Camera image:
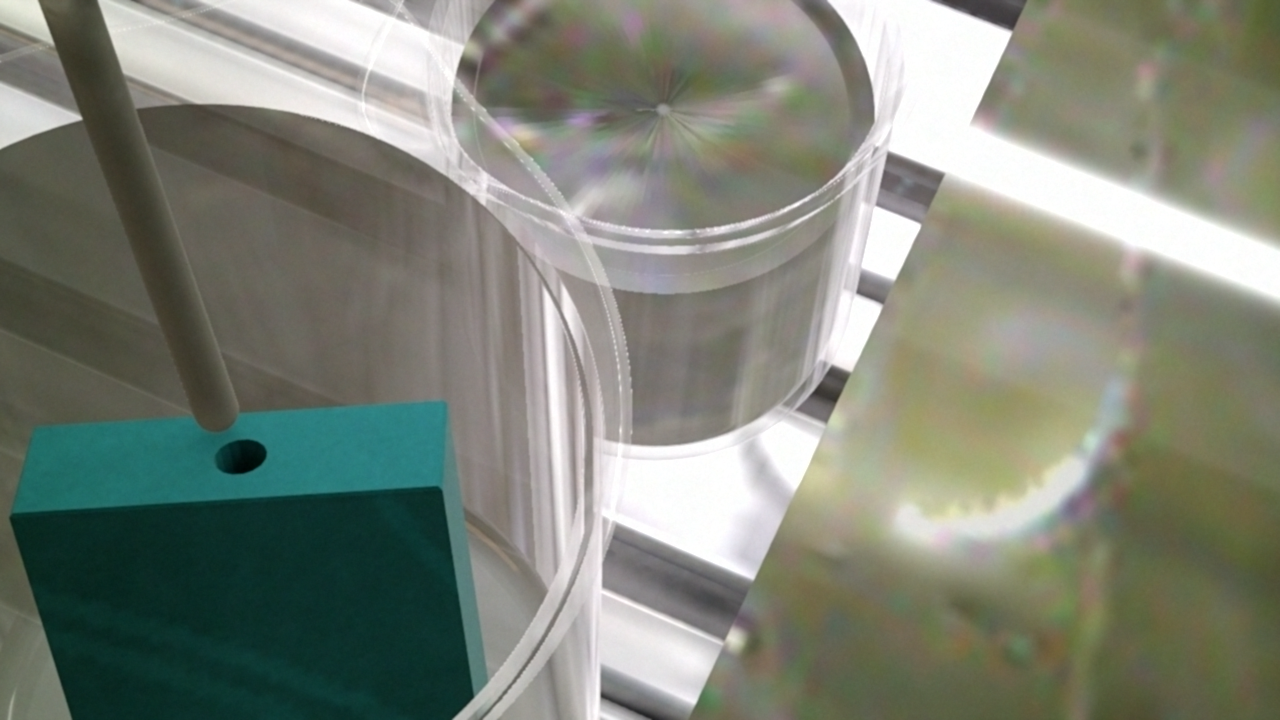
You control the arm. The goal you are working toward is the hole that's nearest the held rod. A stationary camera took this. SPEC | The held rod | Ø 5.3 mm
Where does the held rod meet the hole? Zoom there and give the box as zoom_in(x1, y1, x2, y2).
zoom_in(70, 210, 360, 500)
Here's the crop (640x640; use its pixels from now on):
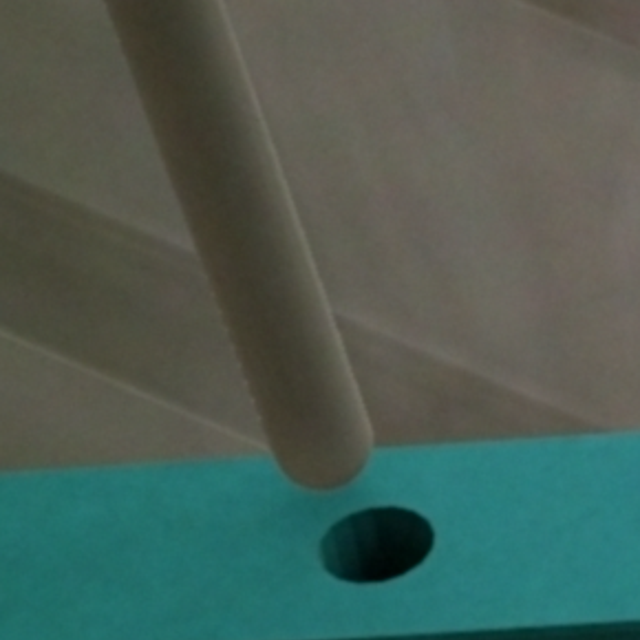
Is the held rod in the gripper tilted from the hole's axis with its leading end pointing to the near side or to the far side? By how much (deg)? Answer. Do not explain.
12 deg to the far side
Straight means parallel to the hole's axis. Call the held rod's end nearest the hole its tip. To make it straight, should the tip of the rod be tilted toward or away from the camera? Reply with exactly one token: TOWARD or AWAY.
TOWARD
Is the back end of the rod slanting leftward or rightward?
It slants leftward.
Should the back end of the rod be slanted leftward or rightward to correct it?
It should be slanted rightward.
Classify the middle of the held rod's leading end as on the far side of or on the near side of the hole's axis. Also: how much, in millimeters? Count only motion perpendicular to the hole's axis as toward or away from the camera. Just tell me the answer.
5 mm to the far side
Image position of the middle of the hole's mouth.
[376, 544]
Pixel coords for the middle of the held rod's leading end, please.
[332, 471]
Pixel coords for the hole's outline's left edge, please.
[317, 557]
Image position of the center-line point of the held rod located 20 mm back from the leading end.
[247, 234]
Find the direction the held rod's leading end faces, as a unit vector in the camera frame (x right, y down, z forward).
[0.08, 0.62, 0.78]
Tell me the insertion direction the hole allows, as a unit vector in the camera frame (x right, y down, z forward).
[0.06, 0.78, 0.63]
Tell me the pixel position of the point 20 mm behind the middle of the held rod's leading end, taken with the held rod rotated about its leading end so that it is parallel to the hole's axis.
[264, 173]
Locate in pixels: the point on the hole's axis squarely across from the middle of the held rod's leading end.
[372, 526]
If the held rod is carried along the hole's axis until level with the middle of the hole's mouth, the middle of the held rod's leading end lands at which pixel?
[336, 489]
